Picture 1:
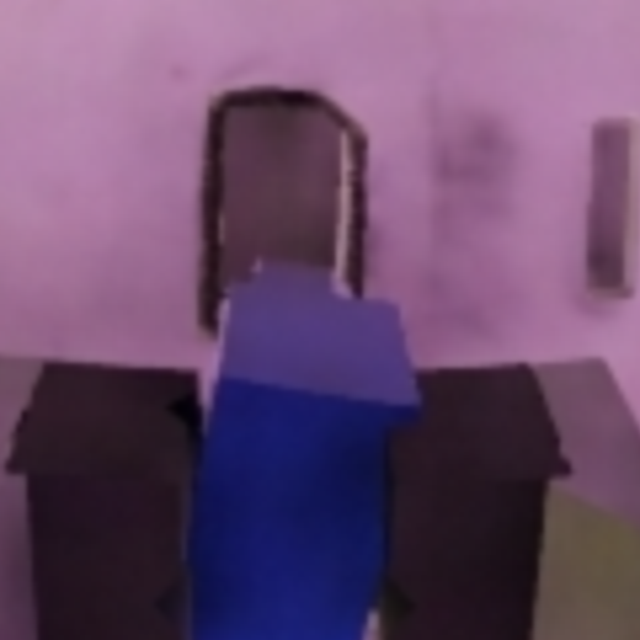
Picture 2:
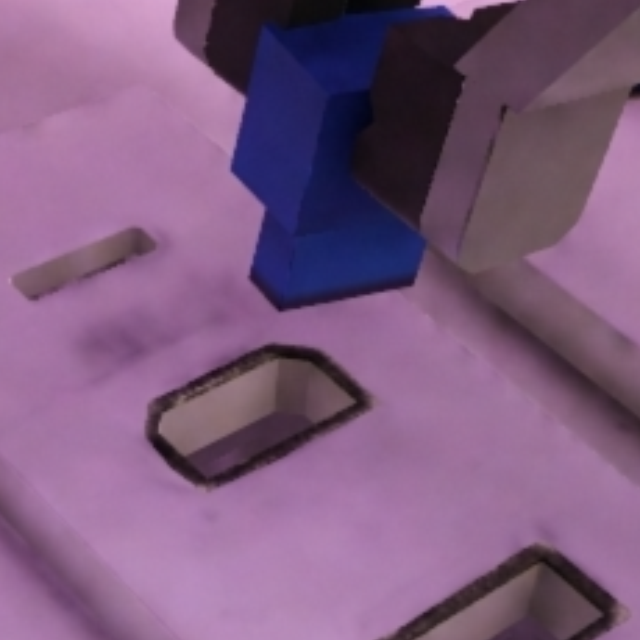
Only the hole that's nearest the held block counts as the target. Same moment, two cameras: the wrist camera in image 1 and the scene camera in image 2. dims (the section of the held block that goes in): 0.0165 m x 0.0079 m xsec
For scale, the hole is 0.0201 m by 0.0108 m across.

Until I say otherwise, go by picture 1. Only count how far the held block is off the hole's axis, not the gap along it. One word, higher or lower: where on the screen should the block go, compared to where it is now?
higher
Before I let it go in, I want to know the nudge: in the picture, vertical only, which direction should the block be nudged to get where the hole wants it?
Up
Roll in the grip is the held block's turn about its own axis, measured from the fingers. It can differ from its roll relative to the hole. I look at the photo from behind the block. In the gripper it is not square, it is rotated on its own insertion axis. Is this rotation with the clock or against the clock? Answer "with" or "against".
with
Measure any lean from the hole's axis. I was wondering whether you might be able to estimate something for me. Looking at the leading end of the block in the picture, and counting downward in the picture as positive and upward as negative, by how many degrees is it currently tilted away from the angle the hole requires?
-9°
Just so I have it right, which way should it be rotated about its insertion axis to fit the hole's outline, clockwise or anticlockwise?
Anticlockwise
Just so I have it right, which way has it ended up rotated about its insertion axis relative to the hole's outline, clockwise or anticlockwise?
Clockwise
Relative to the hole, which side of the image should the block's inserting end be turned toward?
Left
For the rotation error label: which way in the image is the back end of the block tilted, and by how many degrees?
Left, 2°
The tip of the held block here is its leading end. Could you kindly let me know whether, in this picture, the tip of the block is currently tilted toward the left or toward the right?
The tip is tilted toward the right.
